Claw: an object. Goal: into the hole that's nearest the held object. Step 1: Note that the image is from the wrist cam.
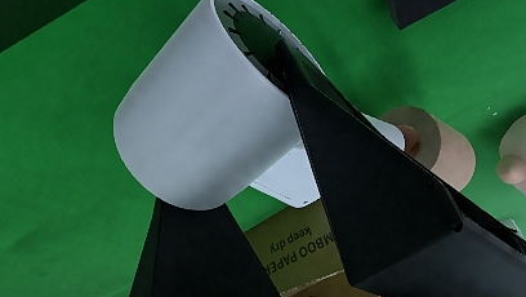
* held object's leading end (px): (385, 144)
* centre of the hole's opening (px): (400, 144)
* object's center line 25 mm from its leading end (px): (366, 139)
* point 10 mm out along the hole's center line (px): (392, 140)
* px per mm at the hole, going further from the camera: 1.5
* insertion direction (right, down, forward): [0.71, 0.28, 0.65]
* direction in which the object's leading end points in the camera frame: [0.63, 0.18, 0.75]
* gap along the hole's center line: 0.0158 m
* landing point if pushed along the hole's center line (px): (398, 150)

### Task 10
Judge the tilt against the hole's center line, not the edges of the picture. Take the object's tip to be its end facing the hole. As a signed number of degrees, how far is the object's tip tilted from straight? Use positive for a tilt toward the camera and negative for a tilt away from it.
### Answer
-9°

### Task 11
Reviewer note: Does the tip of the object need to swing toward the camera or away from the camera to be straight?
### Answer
The tip needs to swing 9° toward the camera.

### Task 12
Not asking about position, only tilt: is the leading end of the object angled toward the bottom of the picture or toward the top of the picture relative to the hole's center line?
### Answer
up

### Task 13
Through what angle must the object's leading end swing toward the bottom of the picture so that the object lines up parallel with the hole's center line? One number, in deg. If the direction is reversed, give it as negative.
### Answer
3

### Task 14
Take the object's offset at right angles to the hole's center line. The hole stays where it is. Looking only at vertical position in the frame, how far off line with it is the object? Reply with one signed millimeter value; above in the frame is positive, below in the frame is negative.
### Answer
-3.8 mm

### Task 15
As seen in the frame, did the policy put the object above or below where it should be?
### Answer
Below
